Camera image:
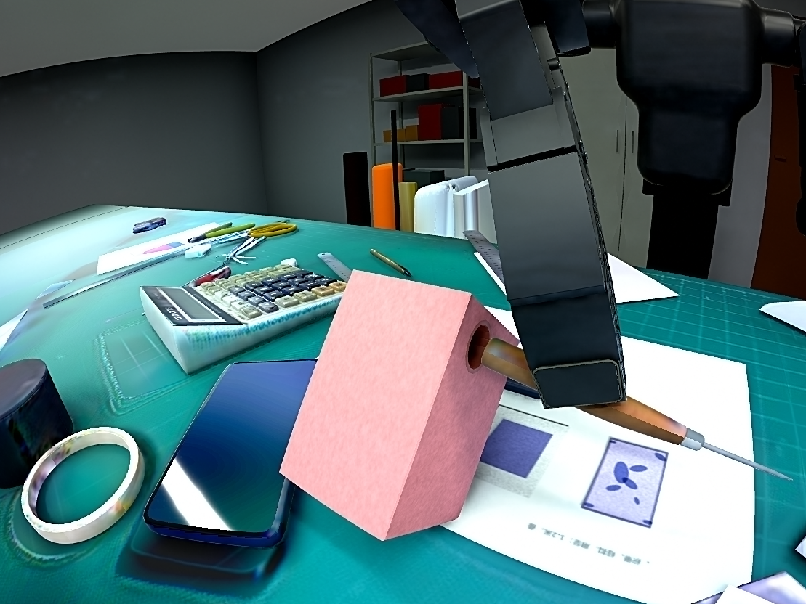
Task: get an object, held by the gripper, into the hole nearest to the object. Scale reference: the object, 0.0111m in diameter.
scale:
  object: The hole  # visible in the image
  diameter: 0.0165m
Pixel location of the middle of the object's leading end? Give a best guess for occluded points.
(486, 350)
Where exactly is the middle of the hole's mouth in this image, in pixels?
(479, 347)
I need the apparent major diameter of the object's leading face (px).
30
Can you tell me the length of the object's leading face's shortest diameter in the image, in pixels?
6
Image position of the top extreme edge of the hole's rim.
(485, 324)
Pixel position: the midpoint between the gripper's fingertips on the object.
(587, 393)
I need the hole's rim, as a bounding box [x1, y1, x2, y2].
[467, 324, 489, 369]
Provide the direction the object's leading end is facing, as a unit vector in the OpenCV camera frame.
[-0.87, -0.38, 0.32]
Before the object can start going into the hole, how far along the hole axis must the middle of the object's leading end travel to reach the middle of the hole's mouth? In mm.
3.4 mm
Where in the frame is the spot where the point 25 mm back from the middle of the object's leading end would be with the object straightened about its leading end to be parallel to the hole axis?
(553, 367)
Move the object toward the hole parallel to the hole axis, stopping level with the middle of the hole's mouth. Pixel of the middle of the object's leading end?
(478, 348)
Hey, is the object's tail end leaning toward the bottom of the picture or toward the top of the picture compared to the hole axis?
down
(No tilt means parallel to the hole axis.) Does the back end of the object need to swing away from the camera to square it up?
No
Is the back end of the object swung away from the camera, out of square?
Yes
